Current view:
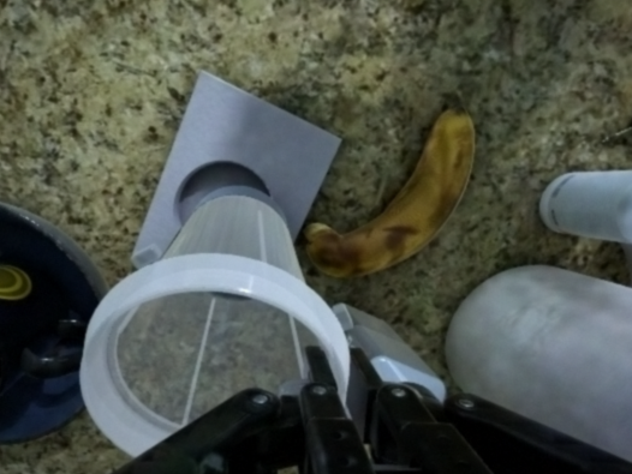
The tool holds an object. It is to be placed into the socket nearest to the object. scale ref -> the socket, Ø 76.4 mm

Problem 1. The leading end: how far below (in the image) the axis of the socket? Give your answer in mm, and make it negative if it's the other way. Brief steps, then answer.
Leading end at (238,233), socket at (224,213)
Gap along the axis ≈ 19.5 mm
Pushed straight in, it lands at (239,230)
Its miss has a component of 17.5 px toward the bottom of the picture
Scale that way ≈ 1.33 px/mm
Offset = 17.5 / 1.33 = 13.2 mm
Answer: +13.2

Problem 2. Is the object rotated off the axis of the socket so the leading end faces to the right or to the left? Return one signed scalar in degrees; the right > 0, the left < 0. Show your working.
Leading end at (238,233)
50 mm back along its center line: (234,265)
If it were straight, that would be at (236,243)
The difference has a component of 3.1 px to the left
At about 1.66 px/mm, that's 3.1 / 1.66 = 1.9 mm
Its back end leans asin(1.9 / 50) = 2° that way, so its leading end points to the right
Answer: +2

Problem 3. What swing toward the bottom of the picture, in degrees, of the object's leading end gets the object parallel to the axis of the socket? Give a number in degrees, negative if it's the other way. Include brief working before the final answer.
Leading end at (238,233)
50 mm back along its center line: (234,265)
If it were straight, that would be at (236,243)
The difference has a component of 22.2 px toward the bottom of the picture
At about 1.64 px/mm, that's 22.2 / 1.64 = 13.5 mm
Its back end leans asin(13.5 / 50) = 16° that way, so its leading end points toward the top of the picture
Answer: +16

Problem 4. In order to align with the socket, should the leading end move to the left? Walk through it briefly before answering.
Leading end at (238,233), socket at (224,213)
Gap along the axis ≈ 19.5 mm
Pushed straight in, it lands at (239,230)
Its miss has a component of 14.7 px to the right
Scale that way ≈ 1.32 px/mm
Offset = 14.7 / 1.32 = 11.1 mm
Answer: Yes

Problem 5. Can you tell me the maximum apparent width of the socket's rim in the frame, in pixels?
103 px

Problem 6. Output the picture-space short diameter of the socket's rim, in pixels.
100 px

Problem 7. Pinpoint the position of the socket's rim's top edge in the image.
(222,160)

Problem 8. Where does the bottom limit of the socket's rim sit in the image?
(225,263)

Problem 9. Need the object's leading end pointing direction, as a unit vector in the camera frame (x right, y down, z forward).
[0.00, -0.50, 0.87]
